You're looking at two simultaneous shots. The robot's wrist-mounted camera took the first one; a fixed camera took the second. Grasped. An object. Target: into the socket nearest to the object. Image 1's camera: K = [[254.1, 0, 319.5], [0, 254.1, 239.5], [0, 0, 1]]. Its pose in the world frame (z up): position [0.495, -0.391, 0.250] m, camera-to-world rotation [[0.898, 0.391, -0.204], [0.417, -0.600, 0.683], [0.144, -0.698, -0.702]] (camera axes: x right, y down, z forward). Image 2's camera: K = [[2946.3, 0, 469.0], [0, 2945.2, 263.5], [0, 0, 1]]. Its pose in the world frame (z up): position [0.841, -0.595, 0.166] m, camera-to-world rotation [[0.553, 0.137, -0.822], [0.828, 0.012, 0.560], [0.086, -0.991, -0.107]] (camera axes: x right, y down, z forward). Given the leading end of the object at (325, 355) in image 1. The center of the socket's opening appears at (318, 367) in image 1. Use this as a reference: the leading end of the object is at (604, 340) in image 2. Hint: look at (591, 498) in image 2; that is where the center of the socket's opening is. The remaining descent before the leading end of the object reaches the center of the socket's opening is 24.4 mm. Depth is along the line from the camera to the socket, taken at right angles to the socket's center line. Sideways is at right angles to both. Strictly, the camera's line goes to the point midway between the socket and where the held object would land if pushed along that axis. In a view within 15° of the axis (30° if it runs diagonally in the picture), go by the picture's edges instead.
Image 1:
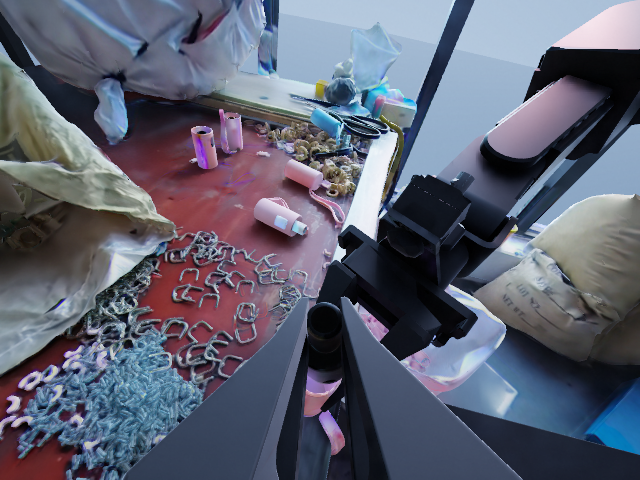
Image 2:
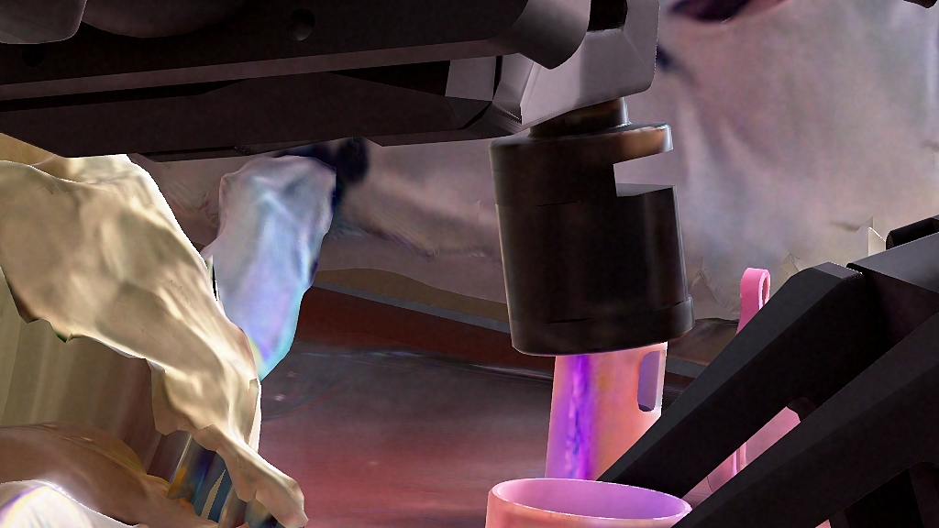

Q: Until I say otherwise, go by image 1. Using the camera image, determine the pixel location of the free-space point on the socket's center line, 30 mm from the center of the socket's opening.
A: (326, 348)

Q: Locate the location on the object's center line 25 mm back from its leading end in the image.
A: (325, 341)

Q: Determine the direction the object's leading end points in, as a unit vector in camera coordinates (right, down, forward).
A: [0.03, 0.62, 0.78]

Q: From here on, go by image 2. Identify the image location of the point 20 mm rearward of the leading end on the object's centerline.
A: (588, 207)

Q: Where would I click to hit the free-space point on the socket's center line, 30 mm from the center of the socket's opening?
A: (609, 301)

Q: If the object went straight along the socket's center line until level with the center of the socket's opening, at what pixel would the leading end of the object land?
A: (589, 501)

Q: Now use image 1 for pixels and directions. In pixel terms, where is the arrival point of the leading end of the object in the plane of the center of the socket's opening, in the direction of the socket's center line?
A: (319, 371)

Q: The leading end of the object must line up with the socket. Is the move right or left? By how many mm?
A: 1.4 mm left

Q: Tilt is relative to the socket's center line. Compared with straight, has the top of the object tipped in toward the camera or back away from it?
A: It has tipped 10 degrees in toward the camera.

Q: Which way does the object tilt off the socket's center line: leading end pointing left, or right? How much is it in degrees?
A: 6° right

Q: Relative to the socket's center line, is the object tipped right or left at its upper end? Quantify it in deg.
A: 6° left

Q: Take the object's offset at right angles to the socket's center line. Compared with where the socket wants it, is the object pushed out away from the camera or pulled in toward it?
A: Pulled in

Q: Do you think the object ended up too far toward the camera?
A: Yes
